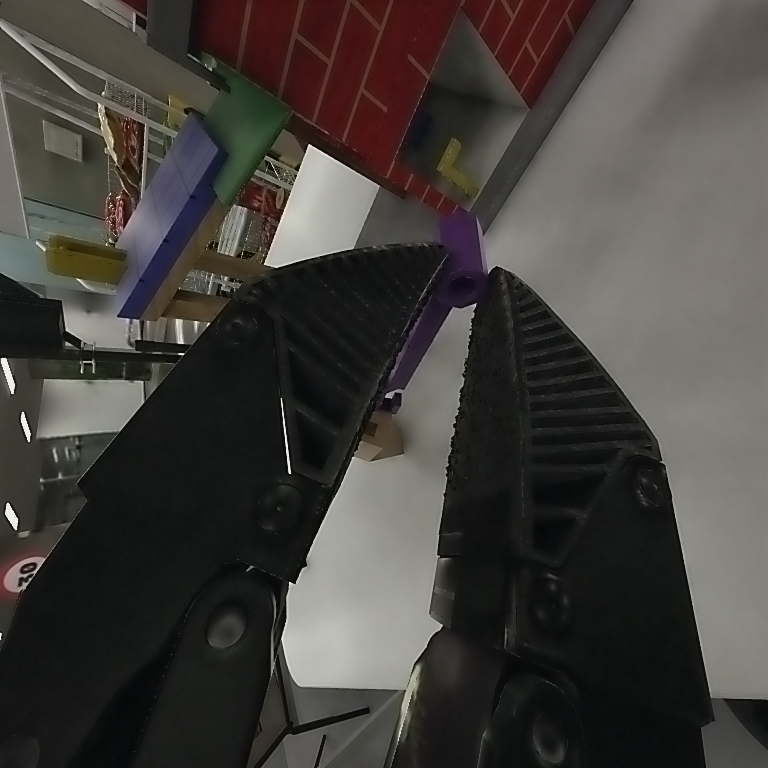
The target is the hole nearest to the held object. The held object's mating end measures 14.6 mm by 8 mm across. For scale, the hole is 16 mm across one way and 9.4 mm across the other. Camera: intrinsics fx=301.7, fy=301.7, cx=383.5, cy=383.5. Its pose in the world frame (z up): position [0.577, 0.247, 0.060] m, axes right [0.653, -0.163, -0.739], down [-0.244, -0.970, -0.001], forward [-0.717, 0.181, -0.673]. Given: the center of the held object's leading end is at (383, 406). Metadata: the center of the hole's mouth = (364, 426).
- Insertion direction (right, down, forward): [-0.22, 0.39, 0.89]

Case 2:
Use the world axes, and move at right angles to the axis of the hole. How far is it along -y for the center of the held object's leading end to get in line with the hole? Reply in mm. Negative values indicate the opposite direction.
1

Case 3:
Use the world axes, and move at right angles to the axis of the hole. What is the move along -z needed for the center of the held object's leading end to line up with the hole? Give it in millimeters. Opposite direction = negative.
-5

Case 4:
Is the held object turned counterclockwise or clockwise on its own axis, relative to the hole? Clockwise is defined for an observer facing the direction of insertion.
Counterclockwise

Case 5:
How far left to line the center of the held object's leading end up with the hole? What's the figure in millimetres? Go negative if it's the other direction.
5

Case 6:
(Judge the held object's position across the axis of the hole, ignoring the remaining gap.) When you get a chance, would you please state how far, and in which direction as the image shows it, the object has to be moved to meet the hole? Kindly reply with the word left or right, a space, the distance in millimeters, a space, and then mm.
left 5 mm

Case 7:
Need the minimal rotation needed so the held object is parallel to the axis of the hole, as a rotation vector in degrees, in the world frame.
[2, 0, -4]
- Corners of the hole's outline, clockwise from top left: (355, 416), (378, 424), (374, 437), (351, 429)

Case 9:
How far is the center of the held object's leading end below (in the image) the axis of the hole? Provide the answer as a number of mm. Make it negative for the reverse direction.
-3
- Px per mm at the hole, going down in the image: 1.5
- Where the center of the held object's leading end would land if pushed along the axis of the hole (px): (372, 423)
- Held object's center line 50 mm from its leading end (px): (407, 360)
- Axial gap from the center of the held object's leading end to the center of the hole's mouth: 35 mm

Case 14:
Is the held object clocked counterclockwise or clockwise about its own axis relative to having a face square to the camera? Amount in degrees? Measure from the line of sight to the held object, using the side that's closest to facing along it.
Counterclockwise, 21°

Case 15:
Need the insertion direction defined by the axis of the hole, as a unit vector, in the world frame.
[-0.88, -0.18, -0.44]
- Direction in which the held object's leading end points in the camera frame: [-0.20, 0.46, 0.86]

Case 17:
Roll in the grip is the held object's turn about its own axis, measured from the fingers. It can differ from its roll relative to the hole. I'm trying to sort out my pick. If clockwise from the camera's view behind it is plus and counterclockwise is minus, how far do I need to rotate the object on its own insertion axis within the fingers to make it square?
13°

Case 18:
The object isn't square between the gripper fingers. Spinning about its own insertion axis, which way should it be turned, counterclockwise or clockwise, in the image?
clockwise

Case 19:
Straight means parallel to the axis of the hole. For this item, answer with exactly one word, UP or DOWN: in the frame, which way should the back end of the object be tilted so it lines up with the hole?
DOWN

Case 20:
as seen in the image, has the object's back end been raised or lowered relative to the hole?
it's been raised.
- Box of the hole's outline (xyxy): [351, 416, 378, 437]
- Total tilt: 4°
